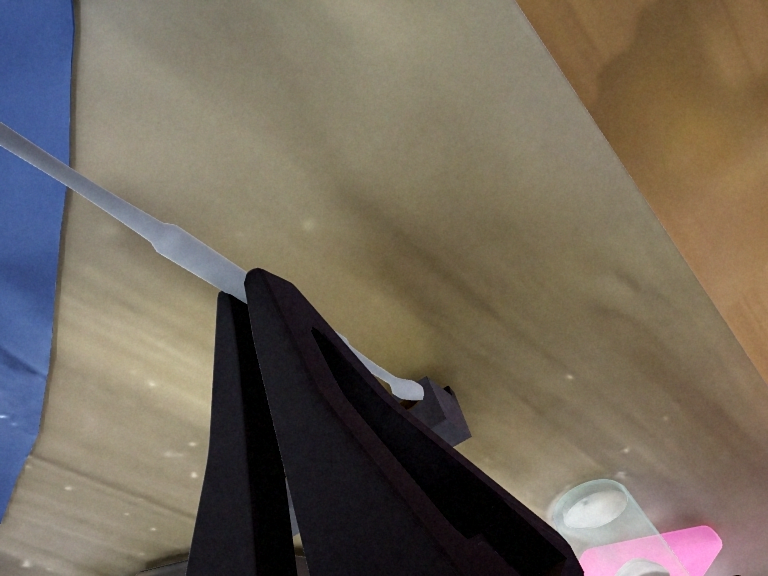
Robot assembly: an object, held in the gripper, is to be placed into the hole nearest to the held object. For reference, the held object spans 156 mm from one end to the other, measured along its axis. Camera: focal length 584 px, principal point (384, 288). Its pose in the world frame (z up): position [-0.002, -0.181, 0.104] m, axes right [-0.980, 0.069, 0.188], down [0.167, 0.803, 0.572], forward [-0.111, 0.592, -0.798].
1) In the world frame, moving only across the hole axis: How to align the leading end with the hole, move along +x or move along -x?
+x
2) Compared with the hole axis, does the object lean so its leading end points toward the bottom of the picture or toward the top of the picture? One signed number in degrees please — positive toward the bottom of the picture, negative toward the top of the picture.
-1
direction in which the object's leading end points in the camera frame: [0.45, 0.41, 0.80]
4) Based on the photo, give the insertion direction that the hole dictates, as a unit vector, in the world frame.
[-0.46, 0.84, -0.30]
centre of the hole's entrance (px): (407, 404)
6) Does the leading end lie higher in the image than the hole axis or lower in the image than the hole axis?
lower
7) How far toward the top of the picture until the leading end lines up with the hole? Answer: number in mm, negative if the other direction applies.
1.8
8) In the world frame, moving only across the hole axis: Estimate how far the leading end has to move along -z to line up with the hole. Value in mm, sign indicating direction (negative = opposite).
4.7
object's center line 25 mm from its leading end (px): (386, 376)
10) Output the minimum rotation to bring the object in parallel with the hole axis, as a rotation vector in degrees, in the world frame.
[1, 0, -1]
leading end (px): (422, 399)
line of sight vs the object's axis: 28°
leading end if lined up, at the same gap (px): (397, 397)
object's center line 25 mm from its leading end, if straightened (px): (386, 374)
